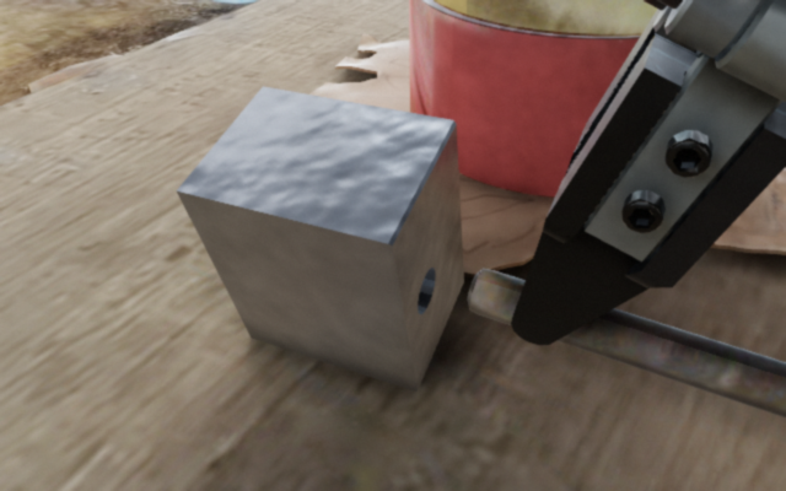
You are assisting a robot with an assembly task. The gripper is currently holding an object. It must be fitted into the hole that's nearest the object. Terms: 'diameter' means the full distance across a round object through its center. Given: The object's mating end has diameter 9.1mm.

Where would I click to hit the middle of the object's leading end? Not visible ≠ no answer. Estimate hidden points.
[472, 287]

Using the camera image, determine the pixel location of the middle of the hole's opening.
[426, 291]

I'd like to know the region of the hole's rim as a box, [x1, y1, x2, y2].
[417, 267, 435, 314]

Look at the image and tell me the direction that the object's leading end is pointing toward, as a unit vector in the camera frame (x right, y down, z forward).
[-0.91, -0.29, 0.28]

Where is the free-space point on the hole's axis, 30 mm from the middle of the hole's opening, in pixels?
[574, 331]

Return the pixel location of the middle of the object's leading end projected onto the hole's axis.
[470, 302]

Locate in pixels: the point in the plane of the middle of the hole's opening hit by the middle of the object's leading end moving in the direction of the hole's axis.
[427, 276]

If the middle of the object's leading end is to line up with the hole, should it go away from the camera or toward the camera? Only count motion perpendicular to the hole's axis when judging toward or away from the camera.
Away

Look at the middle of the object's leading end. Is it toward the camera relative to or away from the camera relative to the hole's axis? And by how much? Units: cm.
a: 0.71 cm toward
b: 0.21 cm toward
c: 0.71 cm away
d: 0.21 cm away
b

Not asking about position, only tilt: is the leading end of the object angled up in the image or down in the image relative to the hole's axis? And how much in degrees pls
Up, 3.4°

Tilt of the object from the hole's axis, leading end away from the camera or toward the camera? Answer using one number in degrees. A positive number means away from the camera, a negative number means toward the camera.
-3.1
